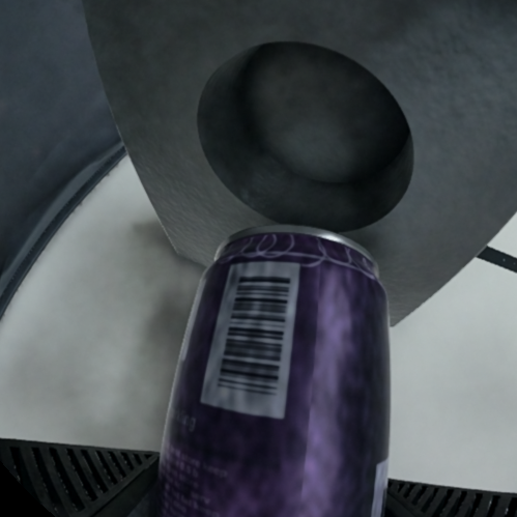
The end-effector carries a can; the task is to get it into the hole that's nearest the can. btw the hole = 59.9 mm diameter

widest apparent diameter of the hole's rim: 227 px
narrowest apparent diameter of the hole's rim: 178 px
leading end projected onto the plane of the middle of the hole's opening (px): (308, 240)
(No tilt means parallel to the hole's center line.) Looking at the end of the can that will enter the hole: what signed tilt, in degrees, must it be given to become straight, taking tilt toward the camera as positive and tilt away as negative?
4.3°
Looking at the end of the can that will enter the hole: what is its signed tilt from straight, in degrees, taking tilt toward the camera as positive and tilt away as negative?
-4.3°
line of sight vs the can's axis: 61.4°
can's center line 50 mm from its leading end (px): (277, 433)
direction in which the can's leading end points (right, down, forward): [0.09, -0.76, 0.64]
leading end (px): (296, 273)
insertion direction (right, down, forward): [0.32, -0.73, 0.60]
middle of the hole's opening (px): (294, 157)
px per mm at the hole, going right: 3.8
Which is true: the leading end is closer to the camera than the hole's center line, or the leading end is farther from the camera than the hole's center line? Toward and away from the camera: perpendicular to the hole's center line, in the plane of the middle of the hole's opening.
farther
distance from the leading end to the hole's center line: 35.3 mm
